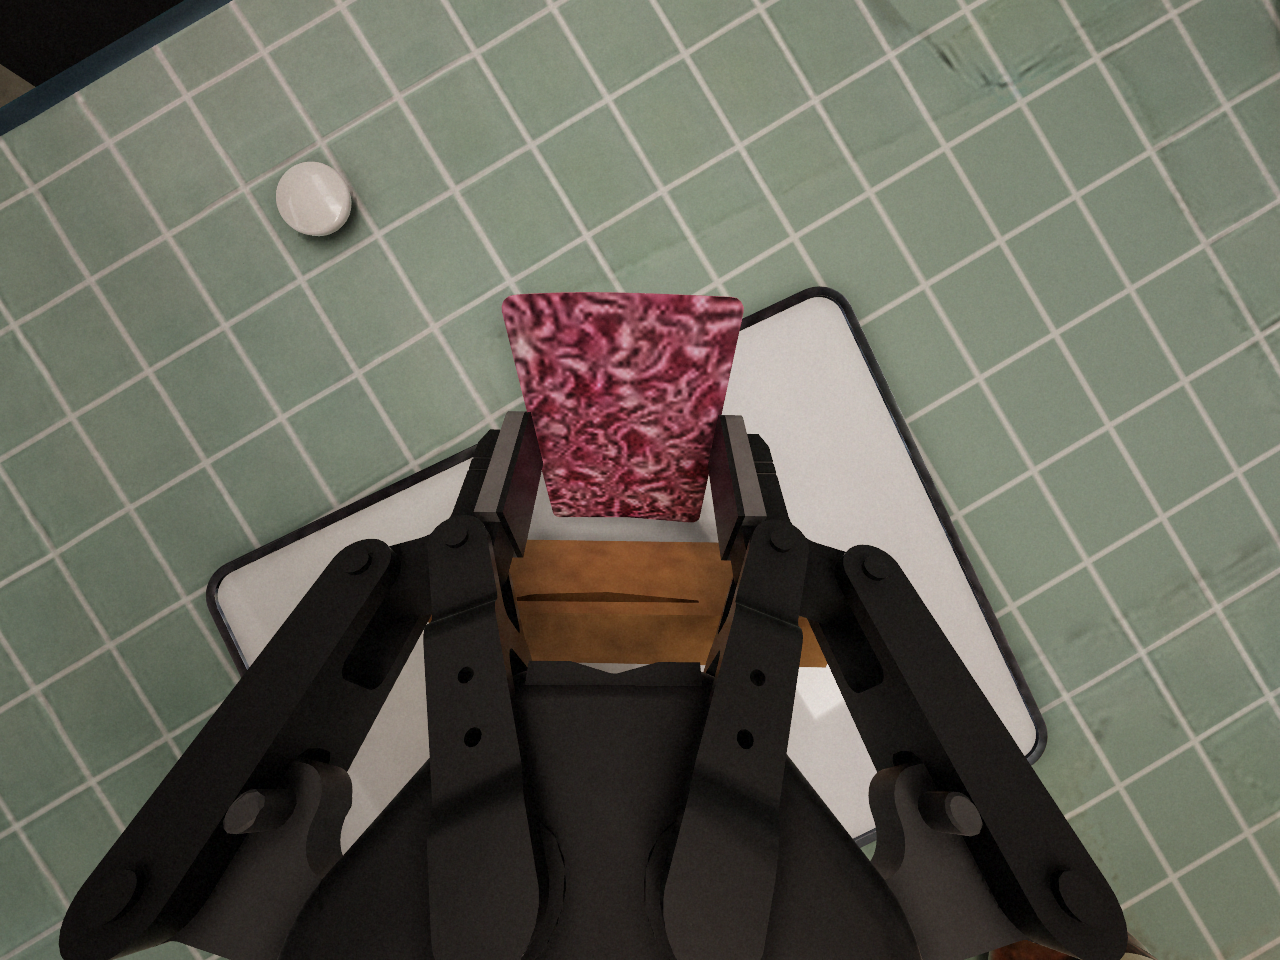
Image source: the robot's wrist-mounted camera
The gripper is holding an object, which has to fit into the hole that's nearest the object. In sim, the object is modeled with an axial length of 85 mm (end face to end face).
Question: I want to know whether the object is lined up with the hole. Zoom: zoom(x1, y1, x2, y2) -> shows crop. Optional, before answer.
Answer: zoom(310, 210, 820, 720)
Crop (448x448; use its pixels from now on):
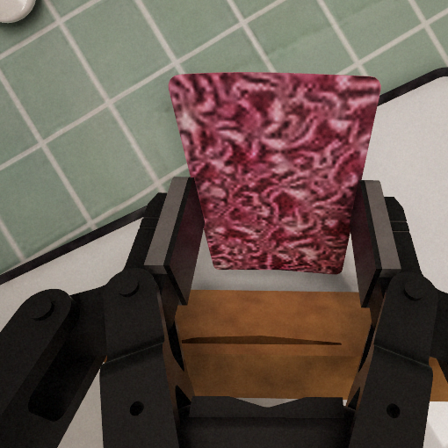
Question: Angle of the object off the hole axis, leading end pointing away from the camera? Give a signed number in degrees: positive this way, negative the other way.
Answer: 18
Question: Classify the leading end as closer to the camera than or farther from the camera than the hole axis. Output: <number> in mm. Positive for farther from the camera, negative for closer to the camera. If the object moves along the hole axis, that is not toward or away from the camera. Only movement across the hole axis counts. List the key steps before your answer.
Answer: Leading end at [278, 271], hole at [261, 339]
Gap along the axis ≈ 5.9 mm
Pushed straight in, it lands at [278, 281]
Its miss has a component of 56.4 px farther from the camera
Scale that way ≈ 1.65 px/mm
Offset = 56.4 / 1.65 = 34.2 mm
Answer: 34.2
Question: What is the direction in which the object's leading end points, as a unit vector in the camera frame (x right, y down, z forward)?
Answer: [-0.02, 0.67, 0.74]
